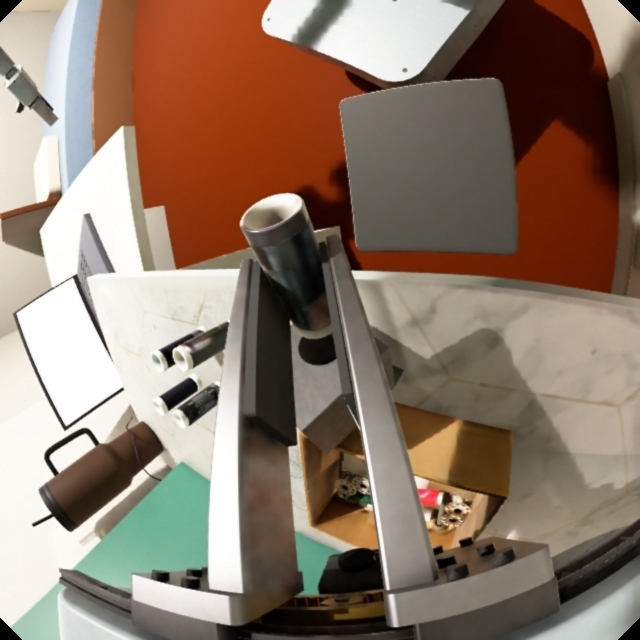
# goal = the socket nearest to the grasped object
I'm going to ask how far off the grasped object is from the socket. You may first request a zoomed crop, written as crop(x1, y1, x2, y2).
crop(190, 170, 470, 450)
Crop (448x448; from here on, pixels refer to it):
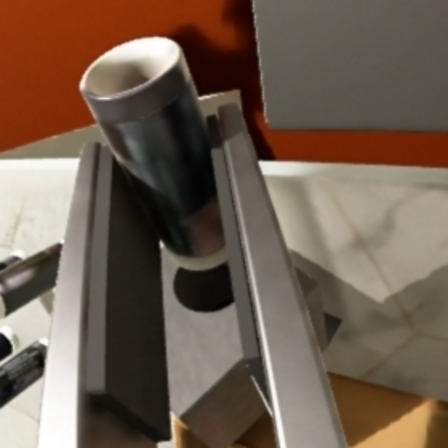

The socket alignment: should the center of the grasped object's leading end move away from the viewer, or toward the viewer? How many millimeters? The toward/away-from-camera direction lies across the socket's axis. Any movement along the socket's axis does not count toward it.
5.1 mm away

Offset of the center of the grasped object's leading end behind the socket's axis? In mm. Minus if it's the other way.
-5.1

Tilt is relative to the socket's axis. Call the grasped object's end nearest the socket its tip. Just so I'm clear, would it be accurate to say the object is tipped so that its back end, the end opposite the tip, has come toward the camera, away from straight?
Yes
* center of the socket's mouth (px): (210, 278)
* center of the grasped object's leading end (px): (204, 238)
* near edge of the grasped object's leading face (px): (217, 267)
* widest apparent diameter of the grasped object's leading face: 77 px
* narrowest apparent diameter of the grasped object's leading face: 59 px
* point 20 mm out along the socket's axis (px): (191, 236)
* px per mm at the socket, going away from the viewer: 2.7
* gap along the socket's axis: 22.7 mm
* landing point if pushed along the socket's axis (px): (225, 287)
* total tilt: 2°
